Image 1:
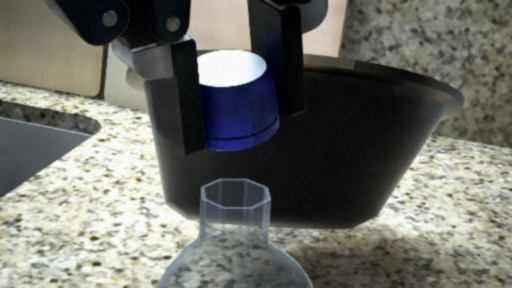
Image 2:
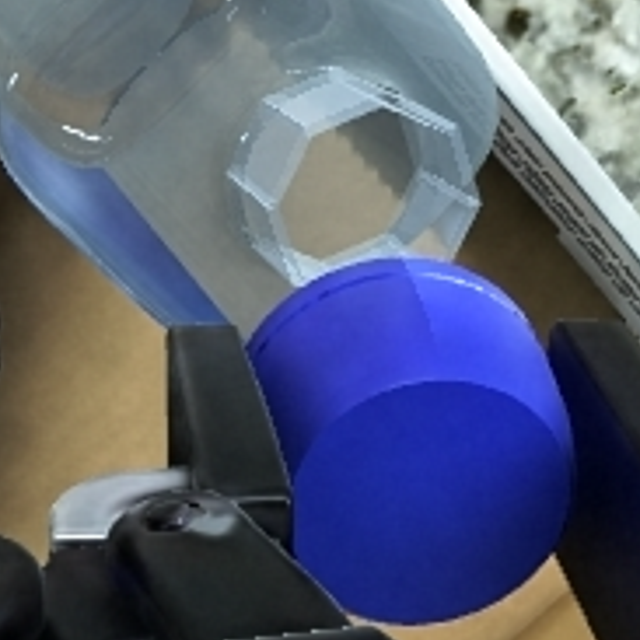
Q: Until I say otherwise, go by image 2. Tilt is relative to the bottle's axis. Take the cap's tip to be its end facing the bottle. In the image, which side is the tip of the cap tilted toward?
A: Right

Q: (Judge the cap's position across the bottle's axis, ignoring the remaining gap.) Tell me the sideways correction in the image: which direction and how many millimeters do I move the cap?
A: Right, 9 mm

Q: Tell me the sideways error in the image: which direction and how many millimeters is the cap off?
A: Left, 9 mm

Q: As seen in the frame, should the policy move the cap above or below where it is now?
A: Above

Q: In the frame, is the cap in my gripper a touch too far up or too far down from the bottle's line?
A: down

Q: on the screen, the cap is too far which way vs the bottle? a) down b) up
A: a

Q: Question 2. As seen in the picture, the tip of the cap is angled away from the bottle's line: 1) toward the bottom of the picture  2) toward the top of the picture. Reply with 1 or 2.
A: 2

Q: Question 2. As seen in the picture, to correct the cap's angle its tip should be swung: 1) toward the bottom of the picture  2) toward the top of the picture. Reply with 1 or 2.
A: 1

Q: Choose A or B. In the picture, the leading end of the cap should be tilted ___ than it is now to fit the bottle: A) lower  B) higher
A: A
